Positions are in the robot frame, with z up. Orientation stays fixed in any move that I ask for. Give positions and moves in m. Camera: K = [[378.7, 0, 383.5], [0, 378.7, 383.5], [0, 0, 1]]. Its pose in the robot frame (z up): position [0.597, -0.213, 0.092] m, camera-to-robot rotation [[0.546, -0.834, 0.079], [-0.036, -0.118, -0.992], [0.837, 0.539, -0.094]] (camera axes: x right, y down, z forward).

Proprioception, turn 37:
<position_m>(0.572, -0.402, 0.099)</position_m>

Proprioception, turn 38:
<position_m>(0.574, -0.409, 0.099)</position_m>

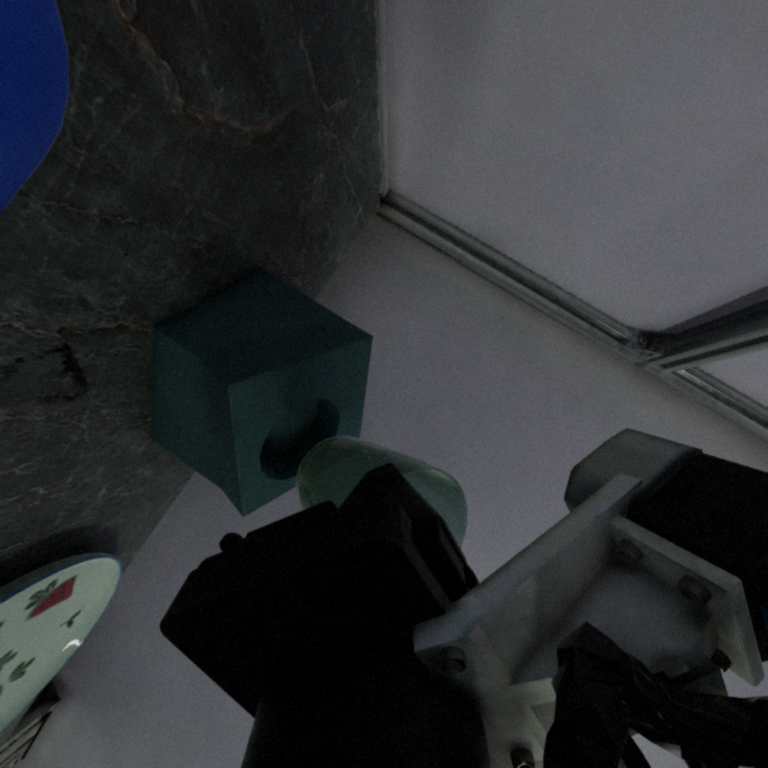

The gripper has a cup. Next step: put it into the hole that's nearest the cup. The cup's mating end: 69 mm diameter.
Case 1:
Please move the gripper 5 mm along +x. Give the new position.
(0.579, -0.409, 0.099)
